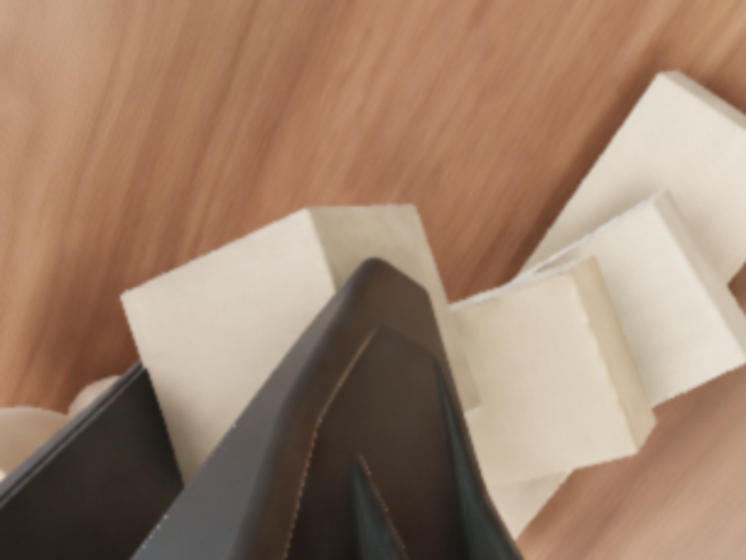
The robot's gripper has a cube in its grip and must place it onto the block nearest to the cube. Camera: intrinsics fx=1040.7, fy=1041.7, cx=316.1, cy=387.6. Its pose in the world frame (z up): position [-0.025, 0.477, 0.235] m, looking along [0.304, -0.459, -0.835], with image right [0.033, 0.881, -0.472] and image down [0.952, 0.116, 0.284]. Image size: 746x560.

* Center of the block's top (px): [515, 389]
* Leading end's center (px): [358, 338]
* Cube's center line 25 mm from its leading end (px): [260, 365]
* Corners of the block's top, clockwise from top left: [401, 329], [569, 269], [639, 455], [467, 497]
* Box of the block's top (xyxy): [401, 269, 639, 497]
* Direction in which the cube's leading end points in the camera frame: [0.50, -0.17, 0.85]
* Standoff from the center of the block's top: 19.8 mm
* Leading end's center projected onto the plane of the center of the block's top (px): [413, 307]
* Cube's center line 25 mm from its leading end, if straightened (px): [267, 388]
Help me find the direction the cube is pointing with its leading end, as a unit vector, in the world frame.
[0.11, 0.04, -0.99]
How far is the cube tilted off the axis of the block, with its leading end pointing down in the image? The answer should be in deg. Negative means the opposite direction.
6
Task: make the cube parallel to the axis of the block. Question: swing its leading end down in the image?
No
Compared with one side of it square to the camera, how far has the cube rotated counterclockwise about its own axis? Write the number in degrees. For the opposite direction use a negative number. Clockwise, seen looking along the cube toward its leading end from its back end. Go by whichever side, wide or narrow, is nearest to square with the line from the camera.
4
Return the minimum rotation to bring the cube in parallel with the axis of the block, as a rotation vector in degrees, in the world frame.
[-2, 6, 0]
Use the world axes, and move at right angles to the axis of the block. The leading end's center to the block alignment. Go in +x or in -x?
+x
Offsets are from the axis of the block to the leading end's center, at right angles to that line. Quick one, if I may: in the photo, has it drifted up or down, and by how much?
Up, 10.8 mm
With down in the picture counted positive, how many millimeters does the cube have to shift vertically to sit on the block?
10.8 mm
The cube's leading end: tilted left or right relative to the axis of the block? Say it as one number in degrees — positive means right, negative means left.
2
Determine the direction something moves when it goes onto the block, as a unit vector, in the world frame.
[0.00, 0.00, -1.00]
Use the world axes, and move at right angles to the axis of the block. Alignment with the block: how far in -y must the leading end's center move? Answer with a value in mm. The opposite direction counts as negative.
-16.9
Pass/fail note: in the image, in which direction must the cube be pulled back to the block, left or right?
Right
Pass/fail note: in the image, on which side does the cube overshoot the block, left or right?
Left
